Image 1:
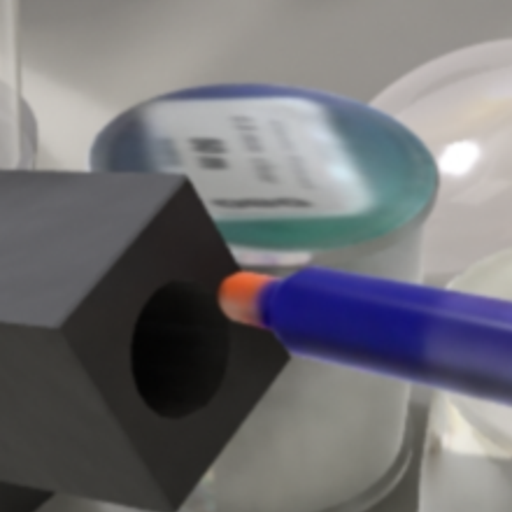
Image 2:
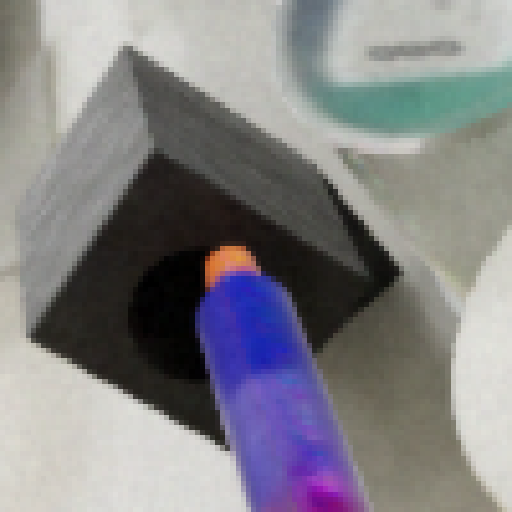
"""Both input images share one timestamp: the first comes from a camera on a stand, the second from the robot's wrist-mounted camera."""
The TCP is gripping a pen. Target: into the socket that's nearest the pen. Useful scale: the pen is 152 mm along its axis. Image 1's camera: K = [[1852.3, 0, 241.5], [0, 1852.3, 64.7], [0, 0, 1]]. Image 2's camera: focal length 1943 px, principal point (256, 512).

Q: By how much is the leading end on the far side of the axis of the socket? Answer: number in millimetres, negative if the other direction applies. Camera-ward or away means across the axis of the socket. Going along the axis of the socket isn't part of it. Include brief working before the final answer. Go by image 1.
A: Image 1: leading end at (229, 294), socket at (181, 348)
Image 2: leading end at (228, 263), socket at (200, 316)
Let g be the gap along the axis, d the offset away from image 1's camera, and s the offset downward in image 1
s ≈ -6.6 mm
In image 1 it looks 4.8 mm out along the axis: 0.71 g + 0.7 d + 0.02 s = 4.8
In image 2 it looks 4.4 mm across the axis (right is positive): 1.0 d - 0.08 s = 4.4
Solving: g = 3.1 mm, d = 3.9 mm
Answer: 3.9
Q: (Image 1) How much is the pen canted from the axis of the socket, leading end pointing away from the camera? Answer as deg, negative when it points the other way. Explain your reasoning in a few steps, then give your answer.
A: Leading end at (229, 294)
30 mm back along its center line: (442, 339)
If it were straight, that would be at (442, 311)
The difference has a component of 3.6 px away from the camera
At about 5.87 px/mm, that's 3.6 / 5.87 = 0.6 mm
Its back end leans asin(0.6 / 30) = 1° that way, so its leading end points towards the camera
Answer: -1
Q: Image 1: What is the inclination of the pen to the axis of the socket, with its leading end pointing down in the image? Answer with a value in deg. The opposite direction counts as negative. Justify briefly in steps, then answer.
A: Leading end at (229, 294)
30 mm back along its center line: (442, 339)
If it were straight, that would be at (442, 311)
The difference has a component of 27.7 px down in the image
At about 9.82 px/mm, that's 27.7 / 9.82 = 2.8 mm
Its back end leans asin(2.8 / 30) = 5° that way, so its leading end points up in the image
Answer: -5
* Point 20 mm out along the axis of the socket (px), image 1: (315, 364)
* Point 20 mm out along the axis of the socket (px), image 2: (221, 394)
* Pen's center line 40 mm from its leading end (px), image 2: (297, 464)
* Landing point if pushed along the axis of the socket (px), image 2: (225, 253)
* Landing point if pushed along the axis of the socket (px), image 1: (210, 292)
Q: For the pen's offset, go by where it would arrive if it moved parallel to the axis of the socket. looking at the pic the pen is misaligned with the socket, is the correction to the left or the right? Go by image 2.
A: to the left
